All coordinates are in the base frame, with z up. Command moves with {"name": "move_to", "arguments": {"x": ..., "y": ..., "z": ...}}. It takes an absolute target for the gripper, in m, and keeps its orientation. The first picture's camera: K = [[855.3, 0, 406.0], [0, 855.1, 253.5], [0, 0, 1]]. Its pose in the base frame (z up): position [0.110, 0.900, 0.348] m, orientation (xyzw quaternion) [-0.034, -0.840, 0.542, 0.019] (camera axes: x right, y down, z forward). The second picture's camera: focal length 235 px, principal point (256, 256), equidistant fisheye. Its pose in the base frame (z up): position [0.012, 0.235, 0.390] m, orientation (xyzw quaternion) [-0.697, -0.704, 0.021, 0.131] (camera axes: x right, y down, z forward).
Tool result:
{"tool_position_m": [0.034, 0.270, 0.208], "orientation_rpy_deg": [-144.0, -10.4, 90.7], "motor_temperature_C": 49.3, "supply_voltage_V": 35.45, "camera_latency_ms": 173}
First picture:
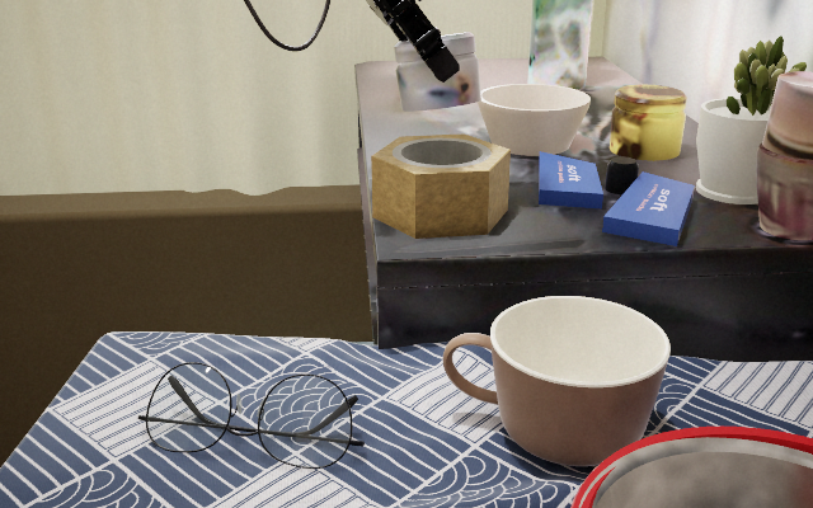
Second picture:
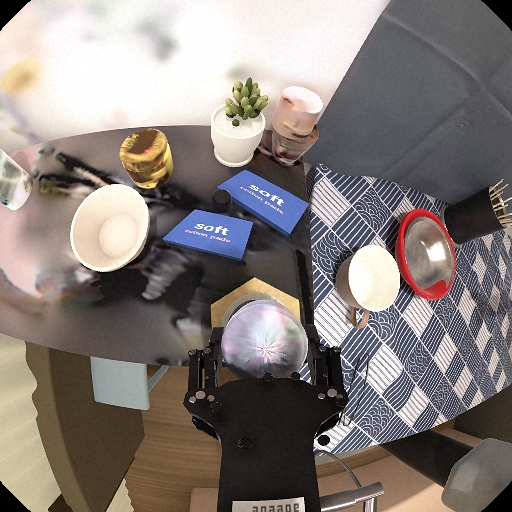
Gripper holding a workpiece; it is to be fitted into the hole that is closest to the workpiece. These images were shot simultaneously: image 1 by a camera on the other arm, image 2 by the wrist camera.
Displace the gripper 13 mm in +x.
{"name": "move_to", "arguments": {"x": 0.047, "y": 0.270, "z": 0.208}}
